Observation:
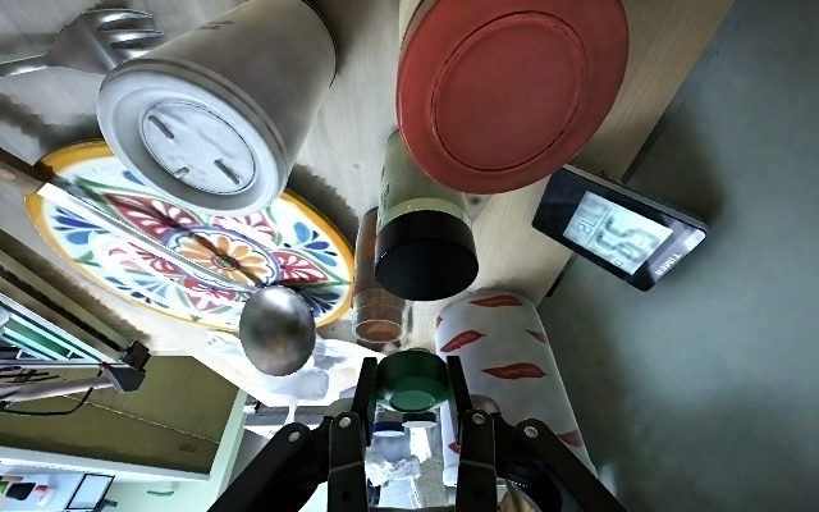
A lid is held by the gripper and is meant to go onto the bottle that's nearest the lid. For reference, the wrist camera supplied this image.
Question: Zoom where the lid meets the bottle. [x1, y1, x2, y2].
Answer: [300, 270, 480, 450]
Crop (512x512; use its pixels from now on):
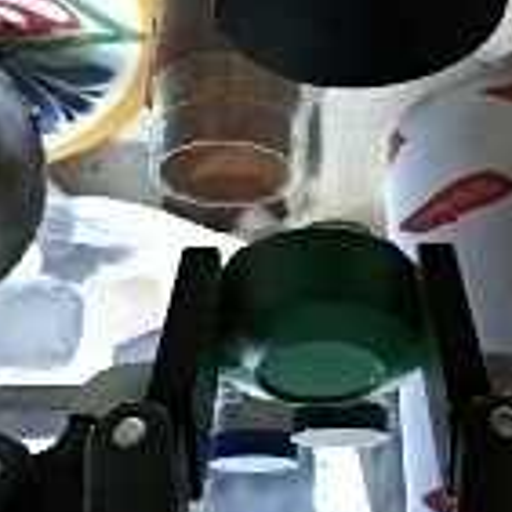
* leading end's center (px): [318, 286]
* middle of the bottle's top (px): [226, 176]
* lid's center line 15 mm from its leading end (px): [320, 362]
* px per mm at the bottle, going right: 4.4
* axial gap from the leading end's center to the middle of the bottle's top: 28.4 mm
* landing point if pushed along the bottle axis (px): [315, 155]
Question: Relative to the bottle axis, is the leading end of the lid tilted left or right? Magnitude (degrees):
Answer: 0 degrees
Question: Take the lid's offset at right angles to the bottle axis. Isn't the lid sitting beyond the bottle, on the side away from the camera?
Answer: No
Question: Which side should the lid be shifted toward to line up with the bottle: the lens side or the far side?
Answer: the far side
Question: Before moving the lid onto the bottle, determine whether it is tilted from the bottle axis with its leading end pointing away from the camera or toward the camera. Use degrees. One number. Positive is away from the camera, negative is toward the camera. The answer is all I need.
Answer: 12
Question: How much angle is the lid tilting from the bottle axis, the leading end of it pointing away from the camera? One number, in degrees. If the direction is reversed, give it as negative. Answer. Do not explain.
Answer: 12
